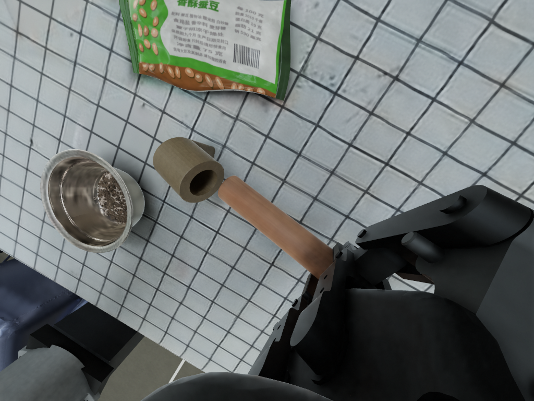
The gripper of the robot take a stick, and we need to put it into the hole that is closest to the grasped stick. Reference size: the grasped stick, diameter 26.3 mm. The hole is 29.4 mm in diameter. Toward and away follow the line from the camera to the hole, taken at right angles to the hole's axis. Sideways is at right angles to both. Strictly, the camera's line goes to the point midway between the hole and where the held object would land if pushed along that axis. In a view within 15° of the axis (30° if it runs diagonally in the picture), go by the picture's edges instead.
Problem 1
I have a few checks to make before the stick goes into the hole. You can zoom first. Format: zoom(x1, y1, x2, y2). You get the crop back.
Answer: zoom(170, 110, 310, 250)
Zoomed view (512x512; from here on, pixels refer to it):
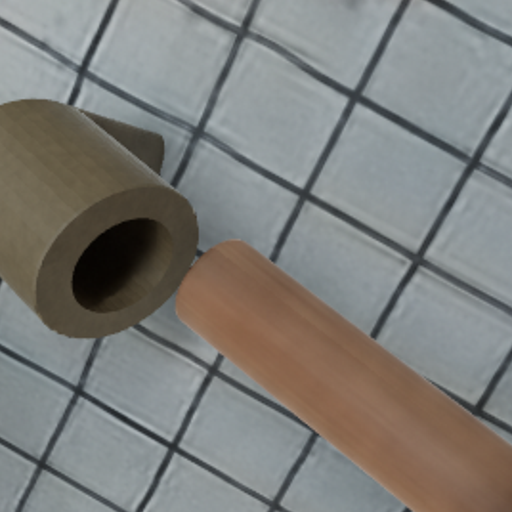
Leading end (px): (209, 277)
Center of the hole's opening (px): (125, 267)
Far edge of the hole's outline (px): (153, 289)
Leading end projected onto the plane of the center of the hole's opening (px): (166, 240)
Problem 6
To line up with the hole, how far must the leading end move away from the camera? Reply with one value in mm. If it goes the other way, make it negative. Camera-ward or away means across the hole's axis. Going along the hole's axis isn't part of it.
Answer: -4.0
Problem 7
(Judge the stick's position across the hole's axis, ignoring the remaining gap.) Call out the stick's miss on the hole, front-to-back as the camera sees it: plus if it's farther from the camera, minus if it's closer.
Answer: +4.0 mm
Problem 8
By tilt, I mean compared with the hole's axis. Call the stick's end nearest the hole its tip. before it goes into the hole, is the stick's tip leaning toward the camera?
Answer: yes
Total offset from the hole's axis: 13.1 mm
